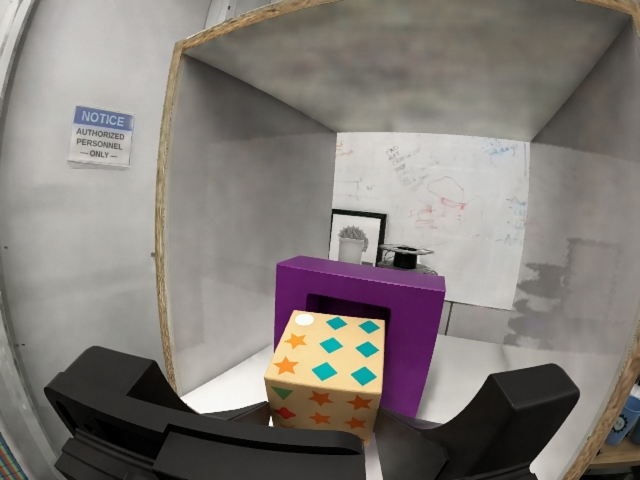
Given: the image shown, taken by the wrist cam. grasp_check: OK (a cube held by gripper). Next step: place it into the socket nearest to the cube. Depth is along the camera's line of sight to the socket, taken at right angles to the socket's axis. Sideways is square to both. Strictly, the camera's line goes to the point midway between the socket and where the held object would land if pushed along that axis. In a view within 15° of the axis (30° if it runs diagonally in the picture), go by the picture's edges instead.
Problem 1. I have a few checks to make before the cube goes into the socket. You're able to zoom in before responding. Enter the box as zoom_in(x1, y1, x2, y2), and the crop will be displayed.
zoom_in(200, 230, 400, 430)
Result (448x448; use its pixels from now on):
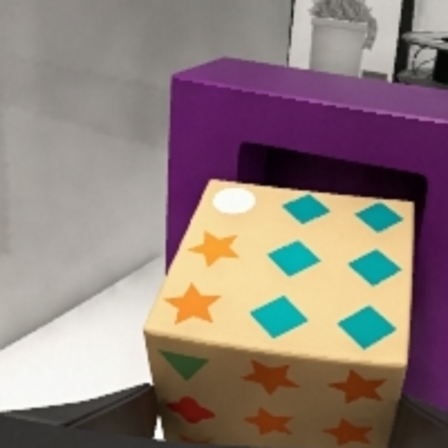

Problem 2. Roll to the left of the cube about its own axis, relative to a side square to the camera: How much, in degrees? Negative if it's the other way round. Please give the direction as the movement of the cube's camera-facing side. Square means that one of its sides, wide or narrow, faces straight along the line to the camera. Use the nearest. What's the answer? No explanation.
6

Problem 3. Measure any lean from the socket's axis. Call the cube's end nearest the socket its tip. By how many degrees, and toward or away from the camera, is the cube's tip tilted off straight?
9 degrees, toward the camera.

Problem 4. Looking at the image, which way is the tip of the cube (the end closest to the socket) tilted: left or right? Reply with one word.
left

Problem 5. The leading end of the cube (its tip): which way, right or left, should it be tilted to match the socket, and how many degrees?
Right, 18°
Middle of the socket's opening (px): (320, 246)
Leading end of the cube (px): (307, 262)
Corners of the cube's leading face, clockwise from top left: (210, 175), (414, 198), (390, 333), (217, 311)
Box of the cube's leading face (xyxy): [210, 175, 414, 333]
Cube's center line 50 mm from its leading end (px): (276, 396)
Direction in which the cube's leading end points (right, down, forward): [0.19, -0.38, 0.90]
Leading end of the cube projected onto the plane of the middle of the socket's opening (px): (320, 245)
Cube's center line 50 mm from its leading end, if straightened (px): (236, 348)
